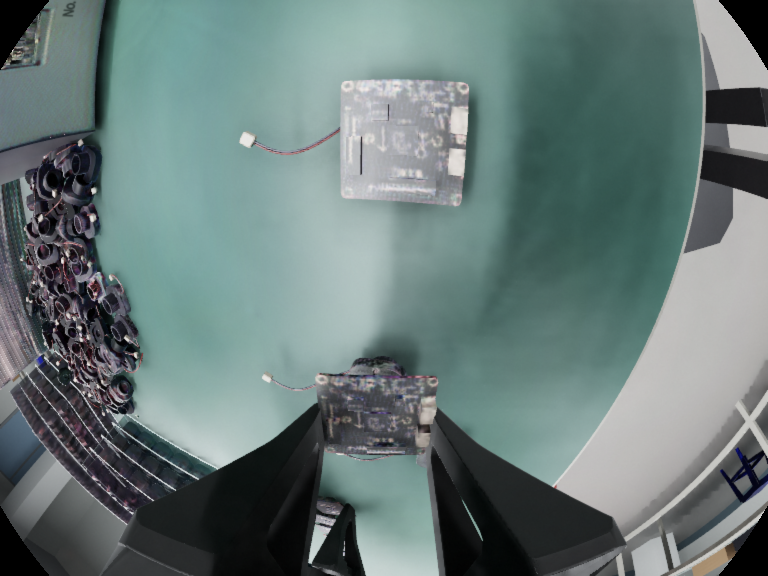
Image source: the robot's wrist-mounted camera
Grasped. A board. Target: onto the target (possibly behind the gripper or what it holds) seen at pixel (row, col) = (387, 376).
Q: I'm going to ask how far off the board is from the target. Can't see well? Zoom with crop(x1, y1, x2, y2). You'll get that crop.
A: crop(290, 260, 490, 460)
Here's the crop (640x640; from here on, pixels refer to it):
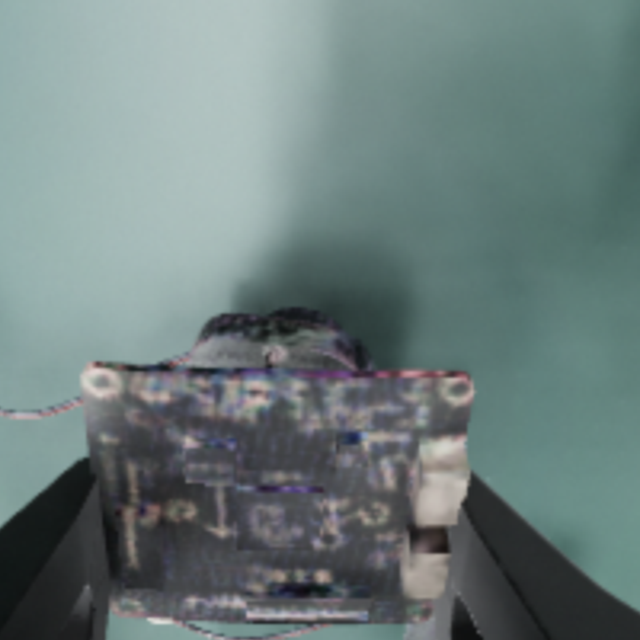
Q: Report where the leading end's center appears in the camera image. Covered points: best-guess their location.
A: (274, 503)
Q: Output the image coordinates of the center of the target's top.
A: (276, 408)
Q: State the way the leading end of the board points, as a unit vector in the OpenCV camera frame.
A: [-0.01, -0.35, 0.94]
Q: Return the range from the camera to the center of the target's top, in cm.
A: 13.7 cm
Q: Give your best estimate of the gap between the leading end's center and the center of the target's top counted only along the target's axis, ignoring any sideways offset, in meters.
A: 0.028 m
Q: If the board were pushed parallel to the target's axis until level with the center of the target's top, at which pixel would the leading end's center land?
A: (321, 339)
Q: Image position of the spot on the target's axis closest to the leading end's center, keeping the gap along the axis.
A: (225, 568)
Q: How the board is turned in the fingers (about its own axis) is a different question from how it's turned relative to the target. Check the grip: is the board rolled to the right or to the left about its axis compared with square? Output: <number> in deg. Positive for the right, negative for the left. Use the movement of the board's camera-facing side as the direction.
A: 0
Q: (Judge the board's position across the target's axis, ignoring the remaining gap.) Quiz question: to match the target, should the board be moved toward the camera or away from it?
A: Away from it
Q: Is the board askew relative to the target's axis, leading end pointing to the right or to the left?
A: left
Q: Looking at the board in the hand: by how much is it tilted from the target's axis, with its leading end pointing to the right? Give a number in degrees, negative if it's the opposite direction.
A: -11
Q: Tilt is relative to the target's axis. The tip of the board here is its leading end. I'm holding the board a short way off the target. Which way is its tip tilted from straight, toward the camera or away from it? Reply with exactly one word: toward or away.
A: away
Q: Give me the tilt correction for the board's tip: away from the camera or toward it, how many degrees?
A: Toward the camera, 8°
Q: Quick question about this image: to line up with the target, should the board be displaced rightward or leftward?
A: It should be displaced leftward.
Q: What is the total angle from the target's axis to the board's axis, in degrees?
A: 13°
